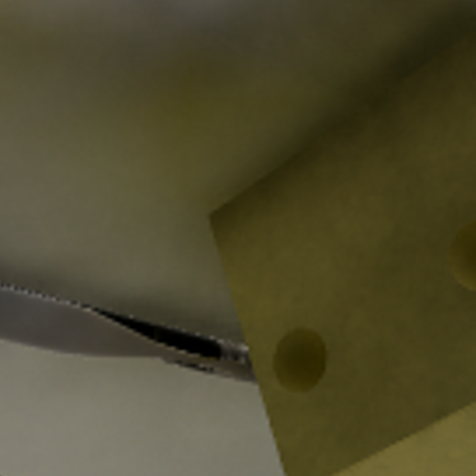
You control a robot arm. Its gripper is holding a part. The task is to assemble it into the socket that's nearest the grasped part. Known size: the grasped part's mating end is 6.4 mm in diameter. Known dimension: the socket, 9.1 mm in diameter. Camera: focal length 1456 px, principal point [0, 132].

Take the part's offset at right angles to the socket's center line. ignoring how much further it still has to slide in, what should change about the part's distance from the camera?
make it closer
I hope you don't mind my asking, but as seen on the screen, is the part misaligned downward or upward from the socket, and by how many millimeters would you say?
Downward, 3 mm
